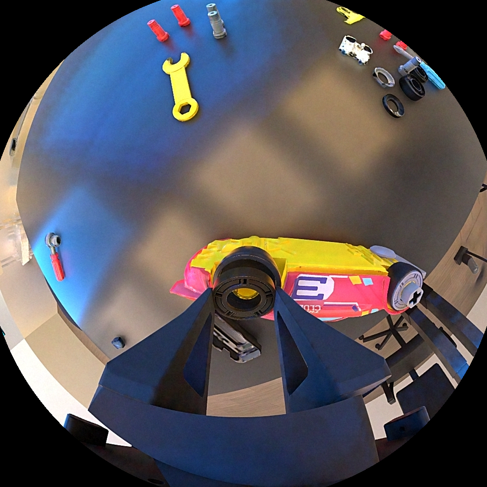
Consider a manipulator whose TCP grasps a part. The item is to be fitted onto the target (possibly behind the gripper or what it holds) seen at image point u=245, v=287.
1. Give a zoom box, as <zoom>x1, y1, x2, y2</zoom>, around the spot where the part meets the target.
<zoom>200, 240, 300, 340</zoom>
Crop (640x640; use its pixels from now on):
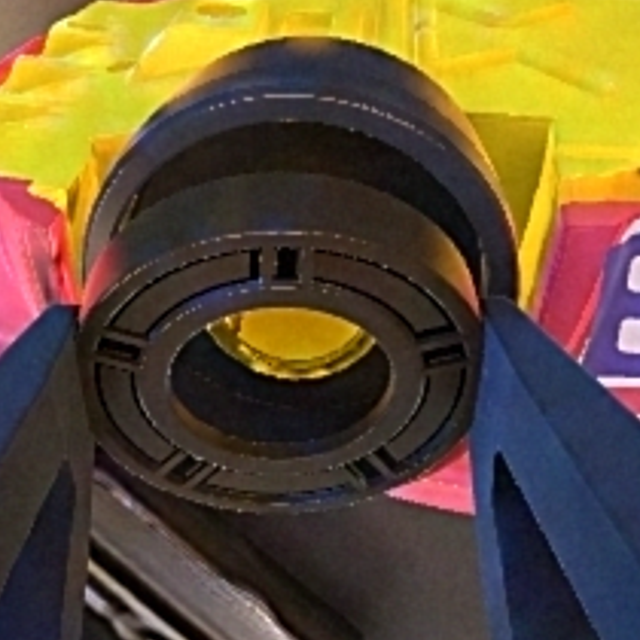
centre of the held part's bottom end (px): (279, 327)
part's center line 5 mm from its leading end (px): (280, 363)
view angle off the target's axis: 31 degrees
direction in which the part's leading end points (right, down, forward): [-0.01, -0.49, 0.87]
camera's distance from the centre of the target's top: 12.0 cm
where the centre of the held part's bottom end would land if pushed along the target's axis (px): (288, 285)
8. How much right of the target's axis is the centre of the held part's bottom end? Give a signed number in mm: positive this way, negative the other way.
-1
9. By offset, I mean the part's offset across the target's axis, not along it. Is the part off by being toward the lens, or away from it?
Toward the lens, 2 mm.
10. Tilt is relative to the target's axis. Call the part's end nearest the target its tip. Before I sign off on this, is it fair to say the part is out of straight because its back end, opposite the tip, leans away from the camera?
Yes
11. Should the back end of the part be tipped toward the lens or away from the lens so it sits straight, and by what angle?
Toward the lens, 12°
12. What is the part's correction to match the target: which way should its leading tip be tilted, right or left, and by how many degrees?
Right, 9 degrees
